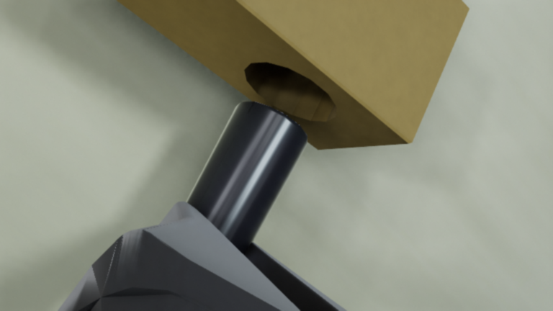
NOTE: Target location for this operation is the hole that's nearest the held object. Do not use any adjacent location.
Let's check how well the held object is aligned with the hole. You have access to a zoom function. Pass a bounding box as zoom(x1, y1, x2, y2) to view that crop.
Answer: zoom(180, 20, 460, 300)
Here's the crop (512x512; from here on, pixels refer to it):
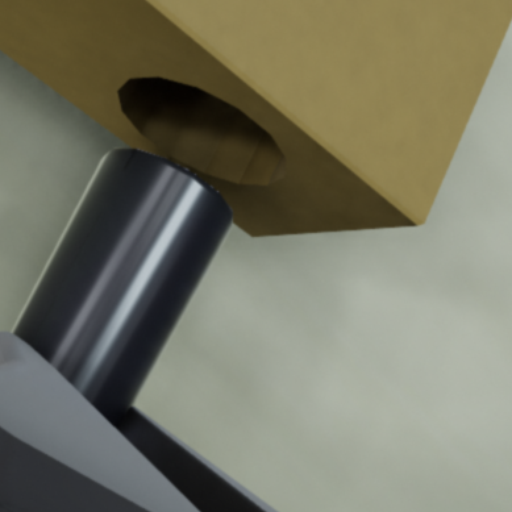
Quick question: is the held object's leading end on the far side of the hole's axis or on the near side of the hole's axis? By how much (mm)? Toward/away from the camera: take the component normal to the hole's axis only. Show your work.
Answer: Leading end at [169, 187], hole at [201, 134]
Gap along the axis ≈ 6.0 mm
Pushed straight in, it lands at [190, 148]
Its miss has a component of 18.0 px to the far side
Scale that way ≈ 3.1 px/mm
Offset = 18.0 / 3.1 = 5.8 mm
Final answer: Far side, 5.8 mm
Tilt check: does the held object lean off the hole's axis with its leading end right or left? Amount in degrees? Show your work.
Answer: Leading end at [169, 187]
20 mm back along its center line: [95, 325]
If it were straight, that would be at [97, 326]
The difference has a component of 2.1 px left
At about 8.31 px/mm, that's 2.1 / 8.31 = 0.3 mm
Its rear end leans asin(0.3 / 20) = 1° that way, so its leading end points right
Final answer: Right, 1°
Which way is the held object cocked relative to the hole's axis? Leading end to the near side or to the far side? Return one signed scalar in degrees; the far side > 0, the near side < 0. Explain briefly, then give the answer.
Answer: If it were straight, the held object would be seen about 70° from end-on
It's seen about 71° from end-on
Its rear end leans 71 - 70 = 1° to the far side, so its leading end points to the near side
Final answer: -1
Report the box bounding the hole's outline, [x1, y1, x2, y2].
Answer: [118, 77, 286, 185]
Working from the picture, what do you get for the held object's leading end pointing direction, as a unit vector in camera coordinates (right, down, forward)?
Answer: [0.45, -0.85, 0.28]
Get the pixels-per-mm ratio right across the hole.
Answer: 8.2
